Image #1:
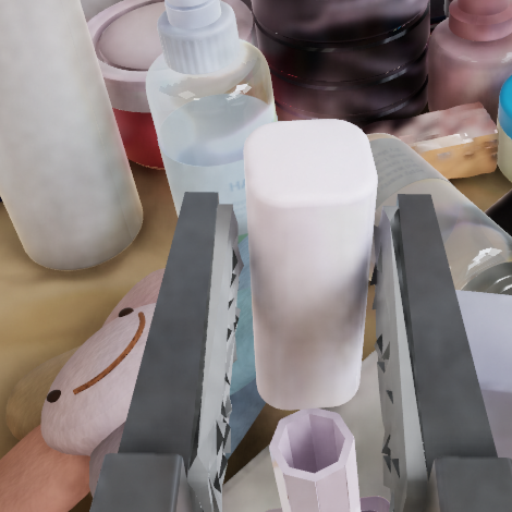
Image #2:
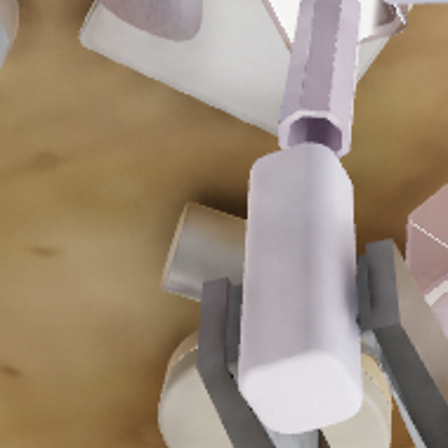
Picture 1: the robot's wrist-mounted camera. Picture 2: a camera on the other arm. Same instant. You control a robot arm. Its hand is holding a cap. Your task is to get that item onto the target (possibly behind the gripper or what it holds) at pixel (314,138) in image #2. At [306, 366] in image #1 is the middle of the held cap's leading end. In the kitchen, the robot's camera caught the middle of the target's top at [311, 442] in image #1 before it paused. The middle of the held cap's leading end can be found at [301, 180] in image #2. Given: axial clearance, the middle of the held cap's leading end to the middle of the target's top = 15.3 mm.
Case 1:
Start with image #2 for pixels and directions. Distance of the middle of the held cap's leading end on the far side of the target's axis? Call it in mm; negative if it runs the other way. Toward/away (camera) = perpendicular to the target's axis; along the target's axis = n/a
-4.0
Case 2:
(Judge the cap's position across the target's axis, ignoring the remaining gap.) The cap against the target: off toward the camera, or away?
toward the camera
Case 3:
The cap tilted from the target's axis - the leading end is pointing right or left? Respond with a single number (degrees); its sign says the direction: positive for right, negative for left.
-6
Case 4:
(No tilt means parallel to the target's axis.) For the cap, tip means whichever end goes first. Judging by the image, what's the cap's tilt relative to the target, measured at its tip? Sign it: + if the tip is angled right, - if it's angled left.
-6°
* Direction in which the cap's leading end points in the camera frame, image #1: [0.00, 0.74, 0.68]
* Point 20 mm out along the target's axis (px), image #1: [300, 370]
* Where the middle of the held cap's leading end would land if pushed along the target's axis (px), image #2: [309, 121]
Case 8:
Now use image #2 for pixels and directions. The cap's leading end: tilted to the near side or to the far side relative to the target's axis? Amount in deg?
1° to the far side
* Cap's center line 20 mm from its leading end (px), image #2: [300, 269]
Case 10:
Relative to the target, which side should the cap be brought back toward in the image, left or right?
Right
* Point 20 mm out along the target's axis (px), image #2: [303, 217]
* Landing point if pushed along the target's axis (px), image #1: [314, 420]
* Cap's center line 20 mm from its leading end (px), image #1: [307, 282]
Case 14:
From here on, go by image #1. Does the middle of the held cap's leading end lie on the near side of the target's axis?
No
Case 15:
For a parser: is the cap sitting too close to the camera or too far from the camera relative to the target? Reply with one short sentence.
It is too far from the camera.
